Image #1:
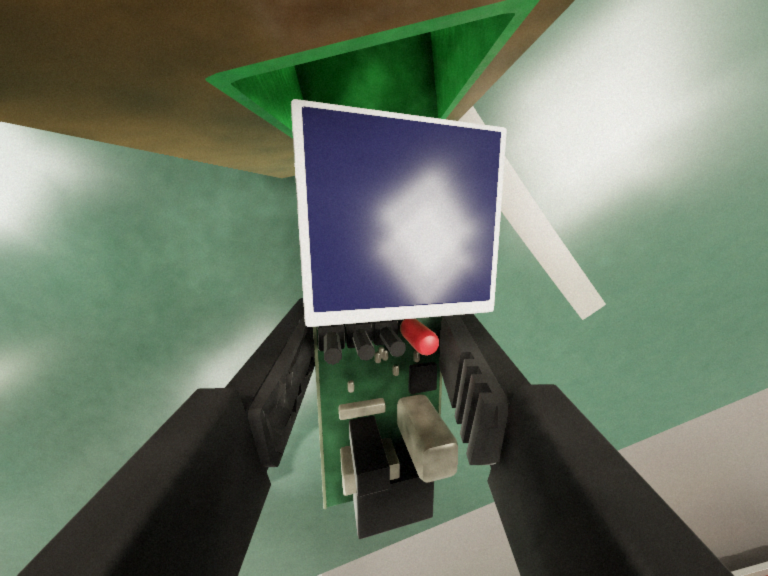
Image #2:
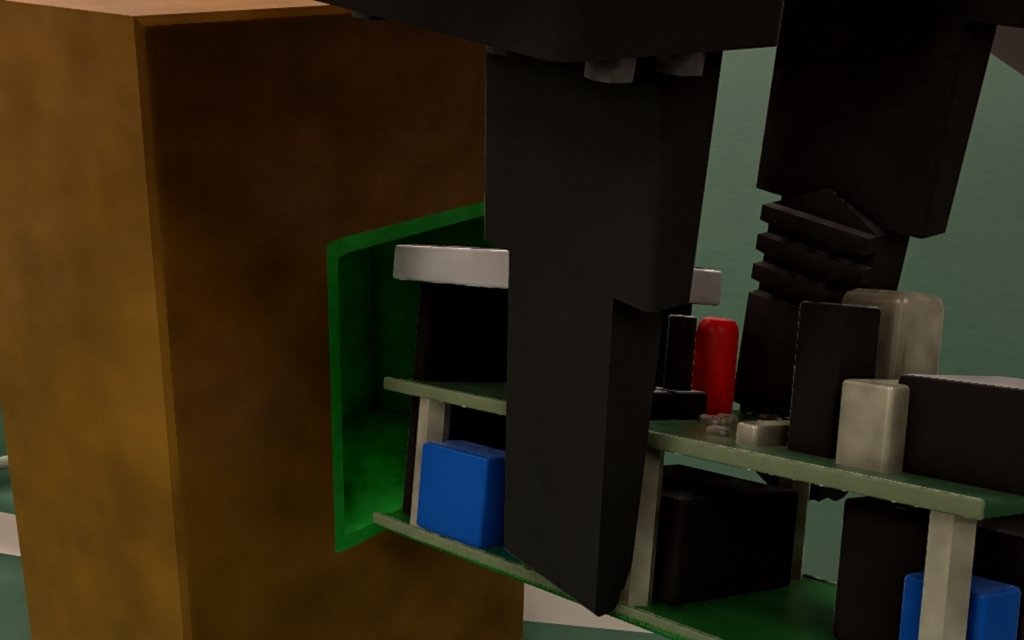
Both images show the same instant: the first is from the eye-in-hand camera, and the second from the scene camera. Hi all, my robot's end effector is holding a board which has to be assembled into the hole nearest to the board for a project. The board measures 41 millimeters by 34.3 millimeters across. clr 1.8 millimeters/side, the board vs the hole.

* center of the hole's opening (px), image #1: [373, 109]
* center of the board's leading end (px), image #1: [380, 160]
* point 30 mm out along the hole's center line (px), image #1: [397, 245]
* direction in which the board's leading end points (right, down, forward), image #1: [-0.01, -0.99, -0.16]
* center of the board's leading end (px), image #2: [476, 384]
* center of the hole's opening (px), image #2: [430, 367]
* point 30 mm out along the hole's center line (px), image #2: [584, 419]
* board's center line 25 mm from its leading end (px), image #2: [589, 406]
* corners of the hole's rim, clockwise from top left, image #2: [337, 255], [509, 208], [503, 455], [345, 537]
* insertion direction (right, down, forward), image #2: [-0.78, -0.23, 0.59]
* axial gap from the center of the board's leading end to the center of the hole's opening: 10.0 mm
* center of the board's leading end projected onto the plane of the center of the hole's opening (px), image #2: [428, 368]
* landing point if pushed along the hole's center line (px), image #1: [372, 109]
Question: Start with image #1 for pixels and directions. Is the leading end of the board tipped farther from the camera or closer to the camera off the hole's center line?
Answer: farther
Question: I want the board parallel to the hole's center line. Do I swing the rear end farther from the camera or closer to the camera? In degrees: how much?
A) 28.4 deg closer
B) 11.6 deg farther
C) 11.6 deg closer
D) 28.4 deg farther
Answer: B
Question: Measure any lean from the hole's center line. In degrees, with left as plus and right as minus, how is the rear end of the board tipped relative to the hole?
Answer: +10.1°
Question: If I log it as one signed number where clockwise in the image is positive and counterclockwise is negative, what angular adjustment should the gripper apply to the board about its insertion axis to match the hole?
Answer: -14.9°
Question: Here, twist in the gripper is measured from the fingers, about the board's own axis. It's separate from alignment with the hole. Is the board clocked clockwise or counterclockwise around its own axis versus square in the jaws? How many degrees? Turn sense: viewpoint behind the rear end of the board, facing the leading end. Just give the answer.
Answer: 13.7 deg clockwise
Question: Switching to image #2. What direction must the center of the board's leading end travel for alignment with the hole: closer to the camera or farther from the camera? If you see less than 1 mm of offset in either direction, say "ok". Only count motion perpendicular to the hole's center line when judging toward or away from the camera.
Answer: ok
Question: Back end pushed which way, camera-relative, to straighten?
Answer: Away from the camera.
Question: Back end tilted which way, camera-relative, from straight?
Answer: Toward the camera.
